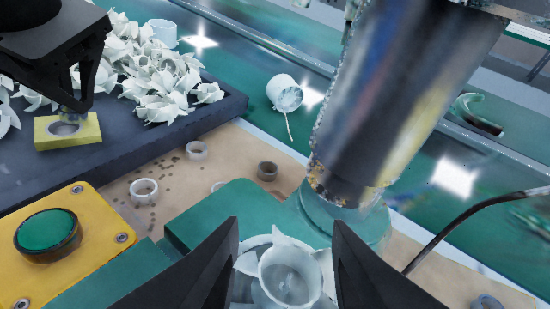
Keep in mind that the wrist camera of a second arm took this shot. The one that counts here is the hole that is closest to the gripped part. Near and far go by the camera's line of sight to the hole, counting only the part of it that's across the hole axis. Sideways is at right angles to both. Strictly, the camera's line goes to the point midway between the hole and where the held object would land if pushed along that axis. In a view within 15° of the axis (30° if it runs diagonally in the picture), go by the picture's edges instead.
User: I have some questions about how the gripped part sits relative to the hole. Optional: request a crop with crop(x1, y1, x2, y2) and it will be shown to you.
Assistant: crop(10, 80, 110, 180)
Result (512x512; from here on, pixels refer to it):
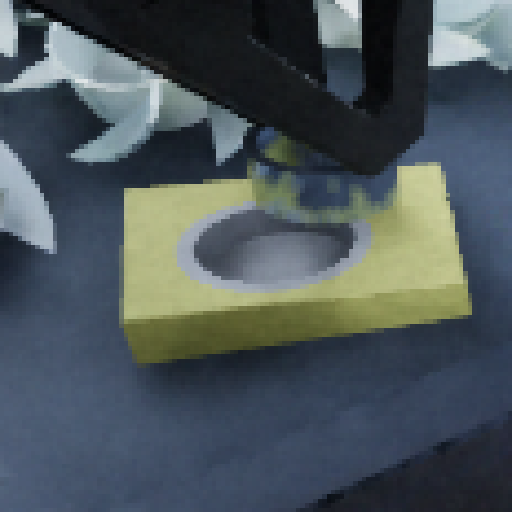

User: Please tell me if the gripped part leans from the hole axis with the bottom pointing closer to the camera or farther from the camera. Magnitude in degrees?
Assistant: Closer, 1 degree

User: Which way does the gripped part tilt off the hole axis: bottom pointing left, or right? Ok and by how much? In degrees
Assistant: Left, 4 degrees

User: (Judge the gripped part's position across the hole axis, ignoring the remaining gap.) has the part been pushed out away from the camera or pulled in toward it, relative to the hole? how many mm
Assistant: pushed out away from the camera, 6 mm

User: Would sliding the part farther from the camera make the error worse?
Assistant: Yes
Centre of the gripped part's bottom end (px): (327, 190)
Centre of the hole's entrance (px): (276, 243)
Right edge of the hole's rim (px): (355, 232)
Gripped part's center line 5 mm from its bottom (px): (324, 169)
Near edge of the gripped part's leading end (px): (338, 224)
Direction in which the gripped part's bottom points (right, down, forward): [-0.27, 0.77, 0.58]
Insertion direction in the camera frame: [-0.22, 0.75, 0.62]
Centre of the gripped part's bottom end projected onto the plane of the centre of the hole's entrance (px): (334, 216)
